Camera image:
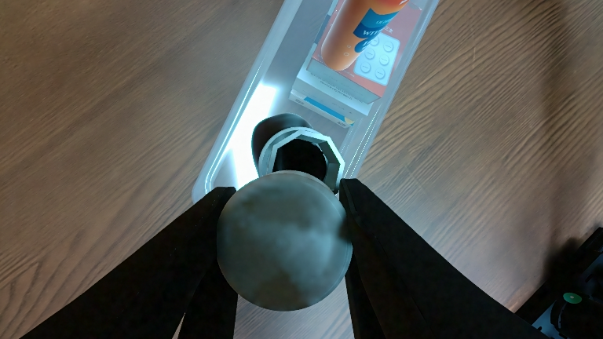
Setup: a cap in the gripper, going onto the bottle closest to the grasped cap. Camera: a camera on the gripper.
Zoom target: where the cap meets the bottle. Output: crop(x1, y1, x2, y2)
crop(100, 49, 390, 339)
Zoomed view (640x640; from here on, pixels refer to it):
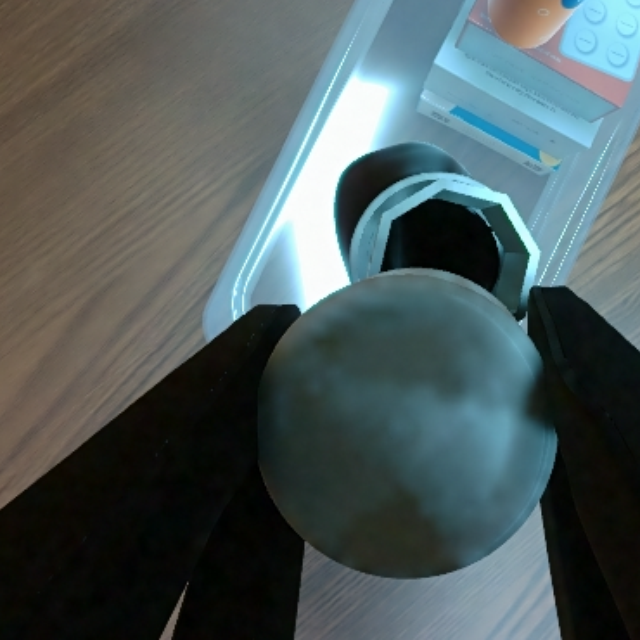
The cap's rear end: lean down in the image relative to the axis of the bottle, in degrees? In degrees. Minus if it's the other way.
-2
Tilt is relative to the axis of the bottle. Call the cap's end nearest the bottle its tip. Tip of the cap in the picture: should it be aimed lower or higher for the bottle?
higher
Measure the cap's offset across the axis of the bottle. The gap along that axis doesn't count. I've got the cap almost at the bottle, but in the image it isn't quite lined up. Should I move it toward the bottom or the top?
top
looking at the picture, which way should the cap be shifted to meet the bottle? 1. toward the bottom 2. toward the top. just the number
2
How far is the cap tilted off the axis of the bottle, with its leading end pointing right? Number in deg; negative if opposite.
10
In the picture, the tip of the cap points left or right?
right
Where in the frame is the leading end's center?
(416, 387)
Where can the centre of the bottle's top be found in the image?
(455, 267)
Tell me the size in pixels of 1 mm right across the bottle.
7.1
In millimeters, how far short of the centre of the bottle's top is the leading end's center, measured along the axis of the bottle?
Hard to tell from nearly end-on: about 2 to 13 mm. A look from the side would help.
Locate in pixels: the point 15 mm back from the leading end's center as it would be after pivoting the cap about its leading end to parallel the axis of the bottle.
(433, 433)
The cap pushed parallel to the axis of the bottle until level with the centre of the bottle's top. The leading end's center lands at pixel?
(411, 374)
